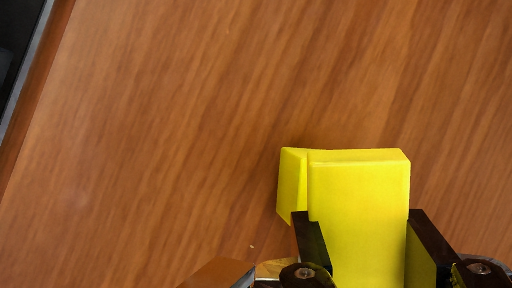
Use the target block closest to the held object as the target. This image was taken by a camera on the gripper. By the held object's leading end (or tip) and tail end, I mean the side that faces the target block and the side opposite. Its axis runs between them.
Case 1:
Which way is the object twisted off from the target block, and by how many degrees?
Counterclockwise, 8°

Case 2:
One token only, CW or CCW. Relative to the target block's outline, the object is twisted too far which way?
CCW

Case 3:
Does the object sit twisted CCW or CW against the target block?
It sits twisted 8° CCW.

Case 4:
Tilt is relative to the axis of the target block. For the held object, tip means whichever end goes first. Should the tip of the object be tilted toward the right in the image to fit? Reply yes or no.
no

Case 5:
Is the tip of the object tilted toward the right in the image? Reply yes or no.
yes

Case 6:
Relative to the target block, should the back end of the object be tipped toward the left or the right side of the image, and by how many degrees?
Toward the right side, 12 degrees

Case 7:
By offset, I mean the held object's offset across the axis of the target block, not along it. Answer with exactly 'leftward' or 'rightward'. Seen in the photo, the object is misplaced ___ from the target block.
leftward

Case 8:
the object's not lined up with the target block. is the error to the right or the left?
to the left

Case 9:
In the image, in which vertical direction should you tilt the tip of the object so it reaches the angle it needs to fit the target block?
Down

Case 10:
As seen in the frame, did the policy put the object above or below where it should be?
Below

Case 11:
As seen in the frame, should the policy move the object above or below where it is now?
Above
